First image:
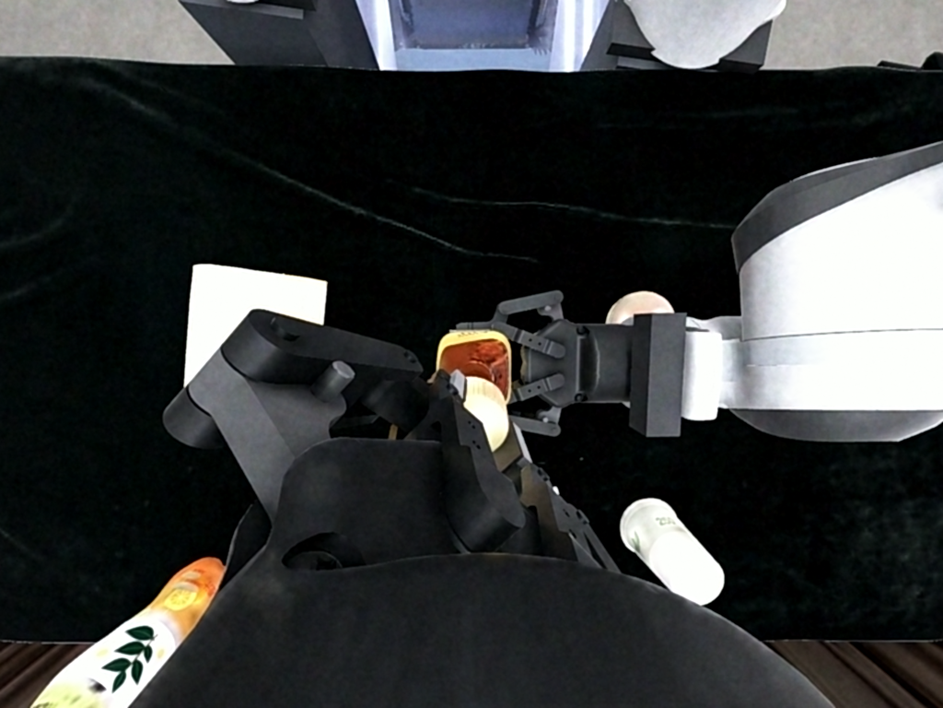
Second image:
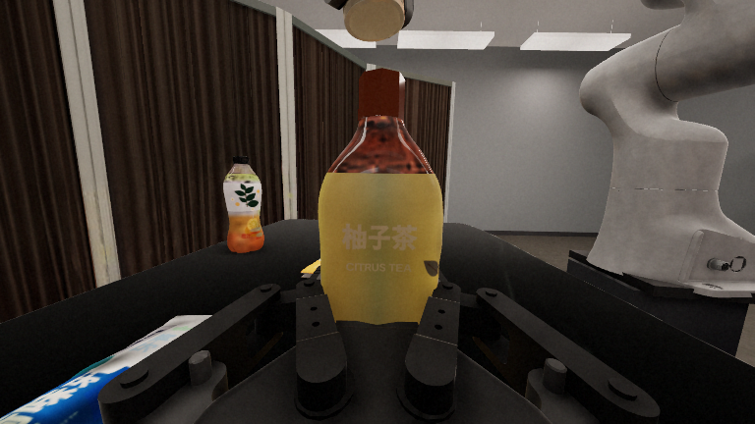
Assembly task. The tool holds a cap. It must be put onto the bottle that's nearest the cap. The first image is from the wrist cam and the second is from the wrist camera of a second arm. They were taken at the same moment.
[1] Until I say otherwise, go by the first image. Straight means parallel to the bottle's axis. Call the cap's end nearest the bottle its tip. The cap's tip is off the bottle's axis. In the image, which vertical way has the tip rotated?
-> Up

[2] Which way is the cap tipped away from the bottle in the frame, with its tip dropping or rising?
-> rising

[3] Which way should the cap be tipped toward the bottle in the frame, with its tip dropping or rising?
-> dropping

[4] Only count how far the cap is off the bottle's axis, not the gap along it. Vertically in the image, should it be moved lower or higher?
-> Higher
